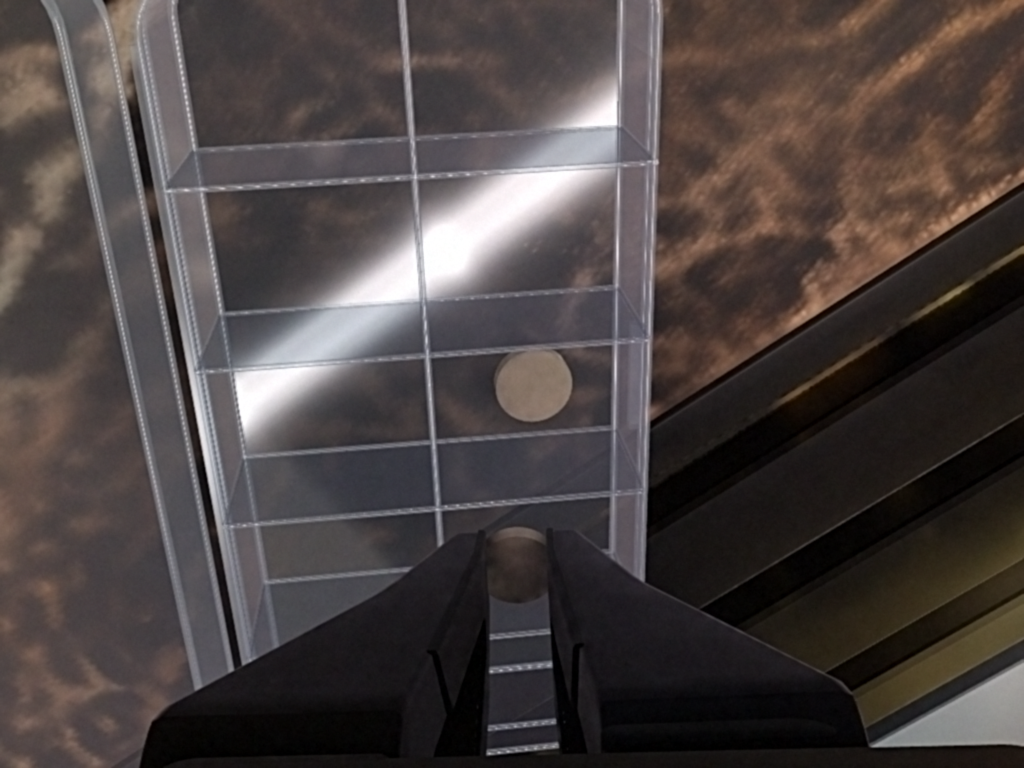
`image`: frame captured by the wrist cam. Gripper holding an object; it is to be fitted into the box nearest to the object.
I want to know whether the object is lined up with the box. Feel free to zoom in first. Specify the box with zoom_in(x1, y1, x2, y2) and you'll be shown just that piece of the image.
zoom_in(320, 358, 730, 768)
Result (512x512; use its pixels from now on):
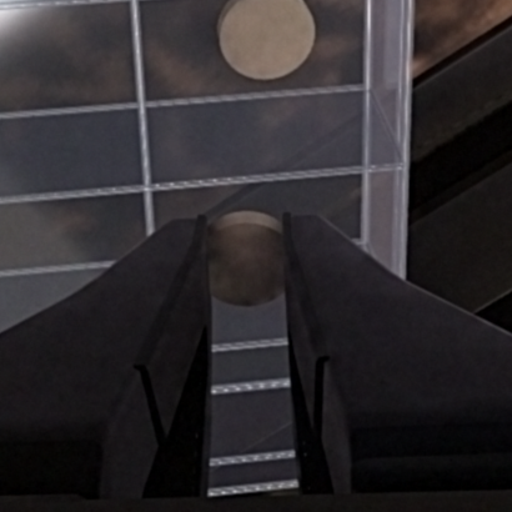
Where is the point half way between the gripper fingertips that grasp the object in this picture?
(247, 259)
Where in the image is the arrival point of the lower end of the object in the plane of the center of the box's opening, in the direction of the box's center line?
(244, 241)
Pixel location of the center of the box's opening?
(279, 262)
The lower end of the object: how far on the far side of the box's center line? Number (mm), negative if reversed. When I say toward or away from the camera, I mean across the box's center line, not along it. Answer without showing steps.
-4
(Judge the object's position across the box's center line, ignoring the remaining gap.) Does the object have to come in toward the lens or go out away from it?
out
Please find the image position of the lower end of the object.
(246, 247)
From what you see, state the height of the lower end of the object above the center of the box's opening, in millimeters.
1 mm
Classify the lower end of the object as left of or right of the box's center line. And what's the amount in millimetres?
left, 4 mm
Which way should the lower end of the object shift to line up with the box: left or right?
right
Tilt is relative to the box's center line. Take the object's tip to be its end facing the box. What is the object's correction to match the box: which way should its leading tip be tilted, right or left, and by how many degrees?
Left, 6 degrees
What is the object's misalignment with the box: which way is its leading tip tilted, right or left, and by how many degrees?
Right, 6 degrees
